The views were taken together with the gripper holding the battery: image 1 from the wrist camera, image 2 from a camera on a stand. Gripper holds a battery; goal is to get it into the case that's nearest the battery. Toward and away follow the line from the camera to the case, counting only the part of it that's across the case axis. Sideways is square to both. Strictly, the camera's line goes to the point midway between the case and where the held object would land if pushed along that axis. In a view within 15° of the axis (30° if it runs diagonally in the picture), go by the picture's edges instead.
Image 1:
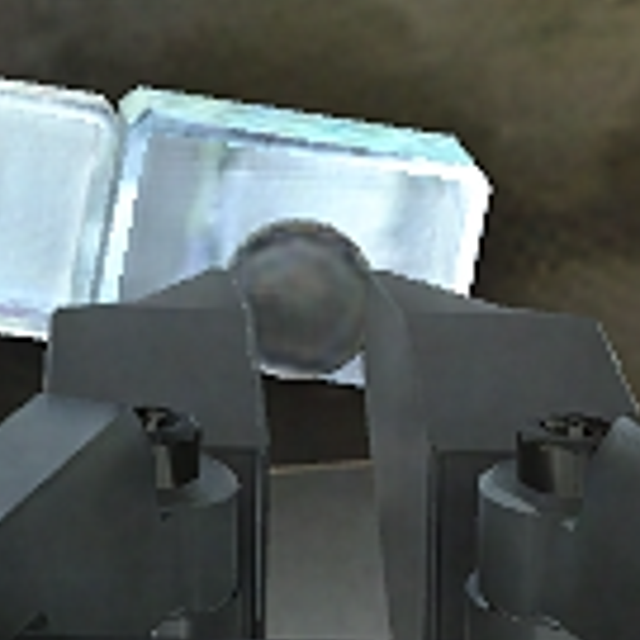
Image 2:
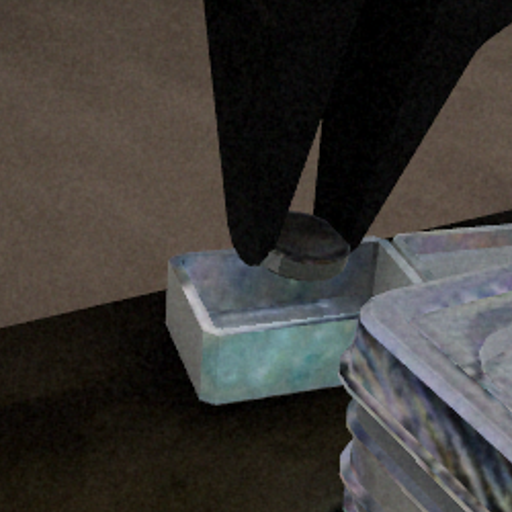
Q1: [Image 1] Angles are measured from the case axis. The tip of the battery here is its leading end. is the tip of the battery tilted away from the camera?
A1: yes
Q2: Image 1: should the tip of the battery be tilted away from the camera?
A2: no
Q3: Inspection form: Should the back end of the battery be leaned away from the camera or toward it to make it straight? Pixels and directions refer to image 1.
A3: The back end should be leaned 8° away from the camera.
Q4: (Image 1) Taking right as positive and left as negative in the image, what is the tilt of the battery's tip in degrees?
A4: 3°
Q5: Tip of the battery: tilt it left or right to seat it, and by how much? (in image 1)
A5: Left by 3°
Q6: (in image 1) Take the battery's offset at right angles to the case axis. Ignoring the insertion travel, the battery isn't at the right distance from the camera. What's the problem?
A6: It's too far from the camera.
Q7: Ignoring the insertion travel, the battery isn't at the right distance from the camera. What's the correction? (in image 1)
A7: Bring it closer to the camera.
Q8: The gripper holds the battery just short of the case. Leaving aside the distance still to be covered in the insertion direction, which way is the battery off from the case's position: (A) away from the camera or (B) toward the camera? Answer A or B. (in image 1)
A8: A
